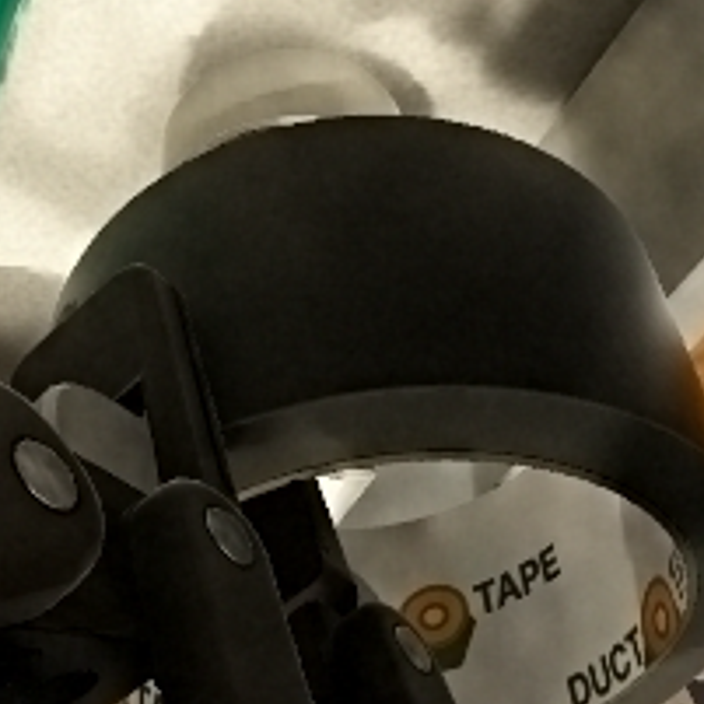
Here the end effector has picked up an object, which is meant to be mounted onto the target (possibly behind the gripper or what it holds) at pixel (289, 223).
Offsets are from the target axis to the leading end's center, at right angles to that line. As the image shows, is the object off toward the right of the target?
Yes
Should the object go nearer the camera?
No
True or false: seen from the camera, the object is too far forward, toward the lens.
True
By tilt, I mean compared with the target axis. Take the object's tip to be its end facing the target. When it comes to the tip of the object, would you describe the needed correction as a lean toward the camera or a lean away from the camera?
Toward
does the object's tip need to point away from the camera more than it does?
no
